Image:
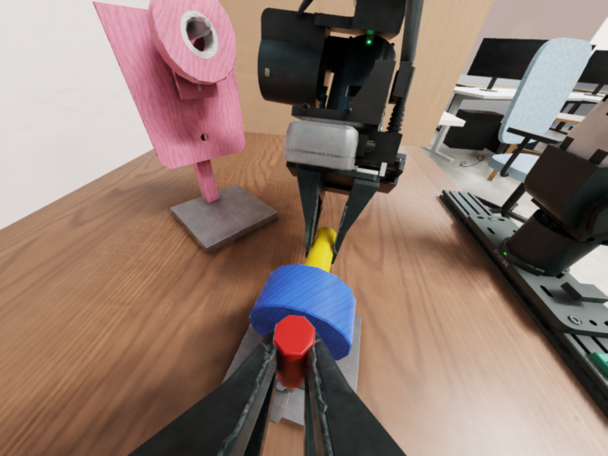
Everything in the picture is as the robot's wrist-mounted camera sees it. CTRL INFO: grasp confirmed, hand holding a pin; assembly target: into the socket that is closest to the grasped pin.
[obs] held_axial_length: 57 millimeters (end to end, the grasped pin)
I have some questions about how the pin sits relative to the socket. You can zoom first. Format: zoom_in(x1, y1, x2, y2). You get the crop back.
zoom_in(230, 330, 330, 430)
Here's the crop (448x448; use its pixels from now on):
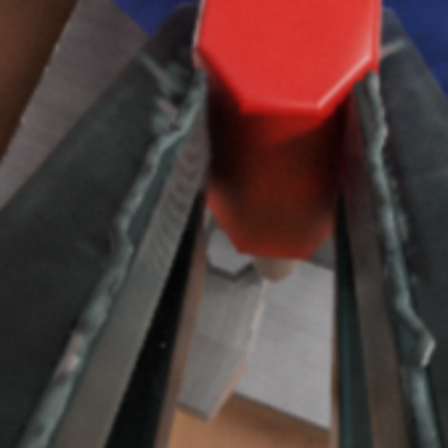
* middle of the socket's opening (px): [232, 232]
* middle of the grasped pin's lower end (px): [274, 270]
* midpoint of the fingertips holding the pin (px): [289, 58]
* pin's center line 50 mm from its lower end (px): [287, 55]
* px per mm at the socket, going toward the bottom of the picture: 10.0
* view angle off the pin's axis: 16.8°
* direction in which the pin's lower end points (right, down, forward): [-0.06, 0.82, 0.57]
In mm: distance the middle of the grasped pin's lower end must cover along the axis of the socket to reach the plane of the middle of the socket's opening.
Can't tell exactly from nearly end-on: roughly 0 to 10 mm. A side view would help.
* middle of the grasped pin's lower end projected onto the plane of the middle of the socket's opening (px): [274, 277]
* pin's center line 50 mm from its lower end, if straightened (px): [284, 117]
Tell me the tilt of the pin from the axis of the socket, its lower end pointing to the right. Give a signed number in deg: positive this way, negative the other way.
-0.1
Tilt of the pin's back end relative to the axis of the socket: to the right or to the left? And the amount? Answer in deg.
right, 0.1°
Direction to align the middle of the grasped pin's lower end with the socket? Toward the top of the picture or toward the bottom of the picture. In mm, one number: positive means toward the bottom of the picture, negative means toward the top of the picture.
-4.3
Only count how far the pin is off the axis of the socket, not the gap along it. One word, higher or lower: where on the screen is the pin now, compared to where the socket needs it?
lower
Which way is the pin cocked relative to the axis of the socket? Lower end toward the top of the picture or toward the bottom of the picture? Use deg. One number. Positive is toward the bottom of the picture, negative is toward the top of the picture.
5.5
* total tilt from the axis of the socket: 5.5°
